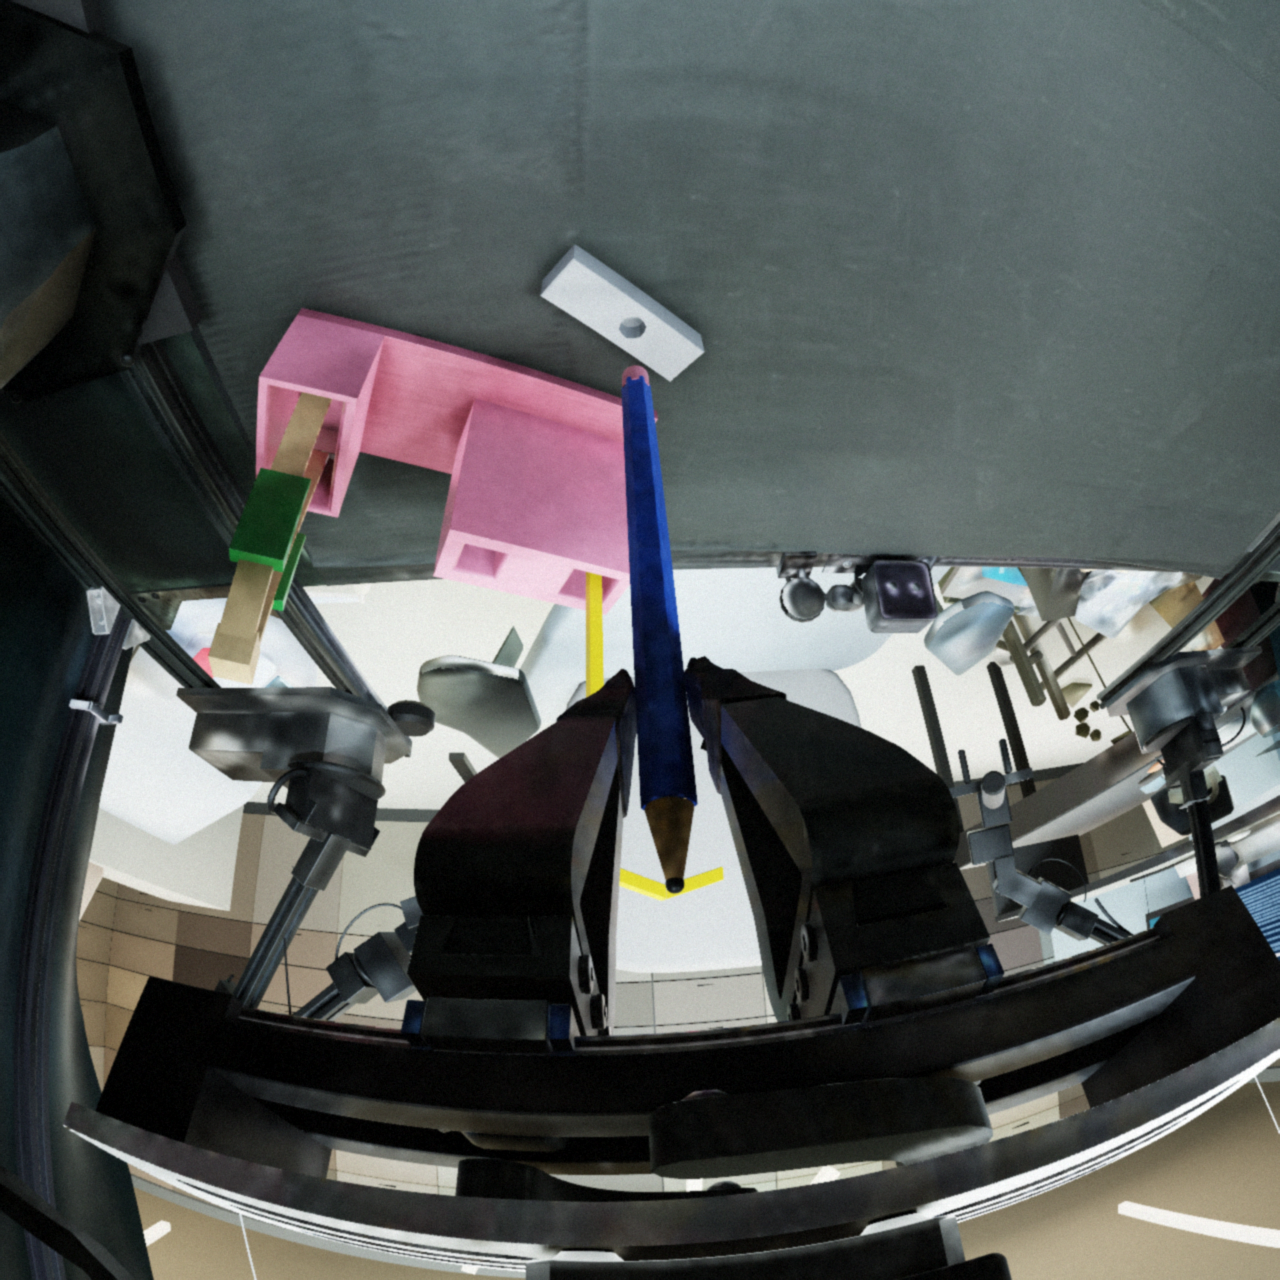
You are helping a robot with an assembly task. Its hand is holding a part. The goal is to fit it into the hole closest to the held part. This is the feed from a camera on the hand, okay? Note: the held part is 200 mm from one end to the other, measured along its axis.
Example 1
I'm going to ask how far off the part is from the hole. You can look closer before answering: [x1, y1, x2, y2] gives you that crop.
[570, 290, 720, 440]
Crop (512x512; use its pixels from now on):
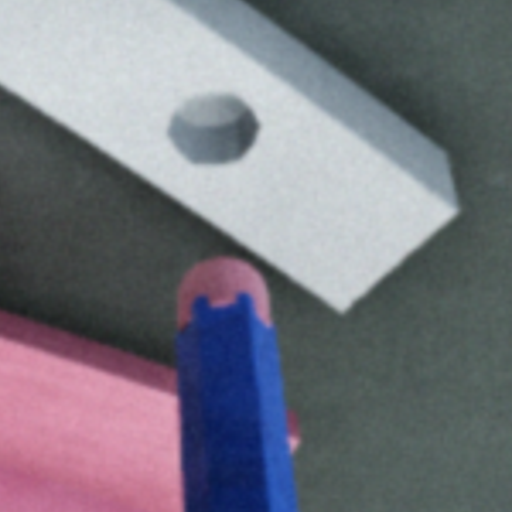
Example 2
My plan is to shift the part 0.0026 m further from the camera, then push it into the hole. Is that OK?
No. That move goes the wrong way. Swing the part's rear end 10 degrees further from the camera, pivoting on its leading end. Shift the part 0.0026 m nearer to the camera. Then slide it straight in.
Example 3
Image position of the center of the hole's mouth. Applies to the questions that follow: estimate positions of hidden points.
[213, 129]
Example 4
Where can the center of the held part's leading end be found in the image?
[221, 293]
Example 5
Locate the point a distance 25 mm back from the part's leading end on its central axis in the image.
[230, 393]
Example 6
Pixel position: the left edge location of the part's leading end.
[177, 297]
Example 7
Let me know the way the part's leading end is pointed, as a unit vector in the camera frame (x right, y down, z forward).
[-0.04, -0.76, 0.65]
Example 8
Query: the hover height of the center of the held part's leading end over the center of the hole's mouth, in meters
0.0336
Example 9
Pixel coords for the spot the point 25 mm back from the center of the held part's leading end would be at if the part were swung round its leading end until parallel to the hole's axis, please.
[231, 424]
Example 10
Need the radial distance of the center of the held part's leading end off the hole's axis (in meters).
0.0027
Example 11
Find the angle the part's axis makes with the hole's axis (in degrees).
10
